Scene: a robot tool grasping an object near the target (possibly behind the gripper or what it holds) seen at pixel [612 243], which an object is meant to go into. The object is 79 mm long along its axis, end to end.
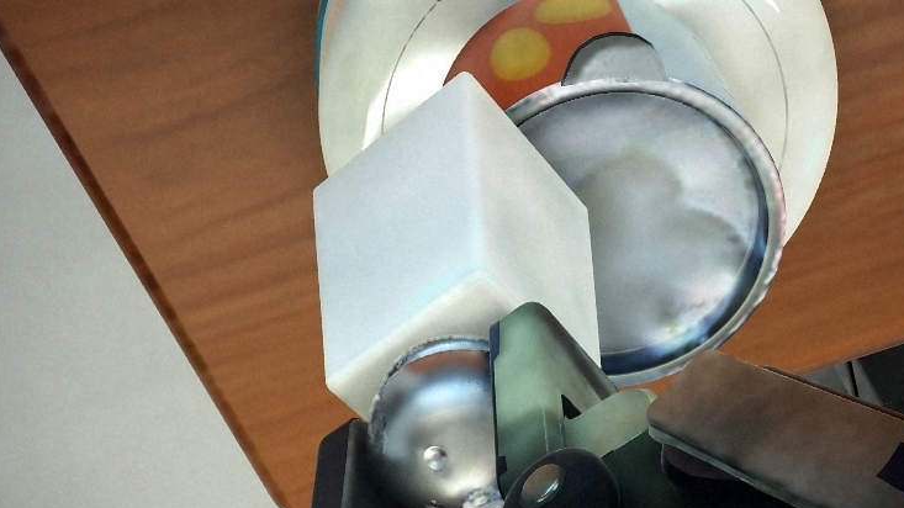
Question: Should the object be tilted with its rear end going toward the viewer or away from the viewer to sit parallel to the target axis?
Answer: toward

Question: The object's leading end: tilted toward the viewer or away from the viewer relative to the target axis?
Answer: toward

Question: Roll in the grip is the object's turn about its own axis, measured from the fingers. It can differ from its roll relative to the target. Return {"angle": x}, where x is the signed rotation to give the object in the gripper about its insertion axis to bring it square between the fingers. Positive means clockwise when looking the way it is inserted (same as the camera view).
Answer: {"angle": 2}

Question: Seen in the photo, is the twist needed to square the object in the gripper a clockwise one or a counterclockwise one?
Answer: It's a clockwise twist.
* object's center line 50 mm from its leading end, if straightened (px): (460, 351)
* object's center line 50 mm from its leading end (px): (458, 359)
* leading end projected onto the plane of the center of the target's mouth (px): (452, 196)
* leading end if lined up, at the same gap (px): (613, 246)
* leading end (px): (452, 199)
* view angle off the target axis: 29°

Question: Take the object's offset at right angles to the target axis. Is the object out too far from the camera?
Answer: No
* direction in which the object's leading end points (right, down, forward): [-0.08, -0.56, 0.82]
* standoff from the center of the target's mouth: 1.1 mm
